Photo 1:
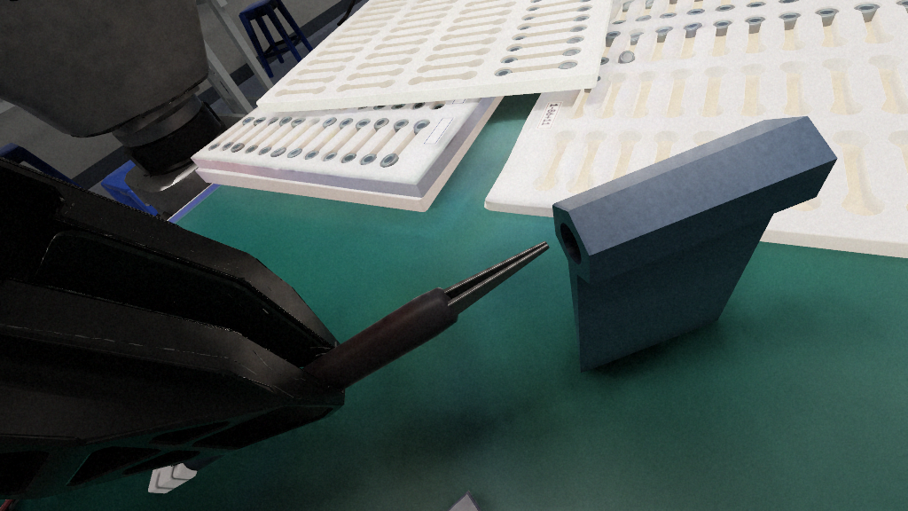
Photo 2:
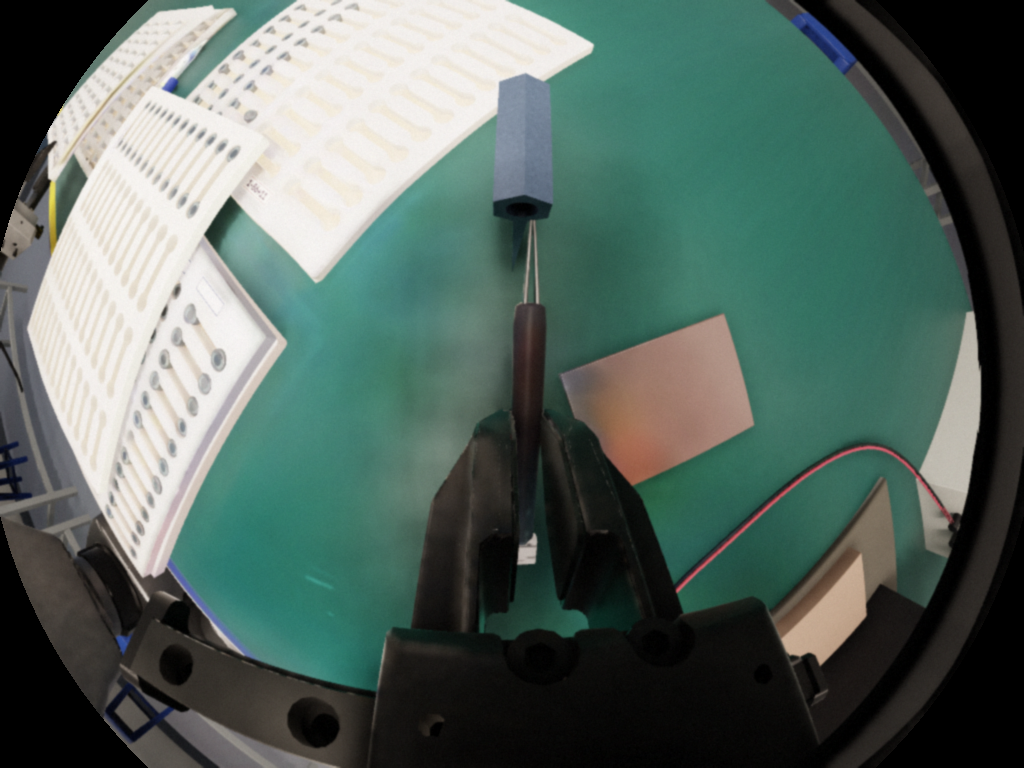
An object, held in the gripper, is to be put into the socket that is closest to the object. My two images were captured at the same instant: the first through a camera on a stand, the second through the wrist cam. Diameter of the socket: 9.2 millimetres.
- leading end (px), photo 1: (547, 244)
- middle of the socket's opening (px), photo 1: (570, 243)
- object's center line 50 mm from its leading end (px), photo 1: (343, 366)
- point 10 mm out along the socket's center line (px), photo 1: (524, 261)
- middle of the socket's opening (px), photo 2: (521, 209)
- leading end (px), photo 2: (532, 219)
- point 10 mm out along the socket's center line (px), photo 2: (521, 242)
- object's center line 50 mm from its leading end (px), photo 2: (527, 405)
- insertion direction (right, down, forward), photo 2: [0.02, -1.00, -0.02]
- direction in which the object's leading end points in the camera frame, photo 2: [0.02, -0.96, -0.26]
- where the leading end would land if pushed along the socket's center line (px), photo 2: (532, 201)
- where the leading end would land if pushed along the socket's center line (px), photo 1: (575, 233)

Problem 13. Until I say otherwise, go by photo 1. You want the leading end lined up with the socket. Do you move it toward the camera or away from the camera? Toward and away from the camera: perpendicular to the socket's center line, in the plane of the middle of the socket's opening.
away

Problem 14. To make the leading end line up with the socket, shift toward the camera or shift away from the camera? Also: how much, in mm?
away, 5.8 mm

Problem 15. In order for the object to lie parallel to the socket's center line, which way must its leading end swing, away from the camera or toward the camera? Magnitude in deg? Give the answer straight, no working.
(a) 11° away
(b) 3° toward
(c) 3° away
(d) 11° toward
a

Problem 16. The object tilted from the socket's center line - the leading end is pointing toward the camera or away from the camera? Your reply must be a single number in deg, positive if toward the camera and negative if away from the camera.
11

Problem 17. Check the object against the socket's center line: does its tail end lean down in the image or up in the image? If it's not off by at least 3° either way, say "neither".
down
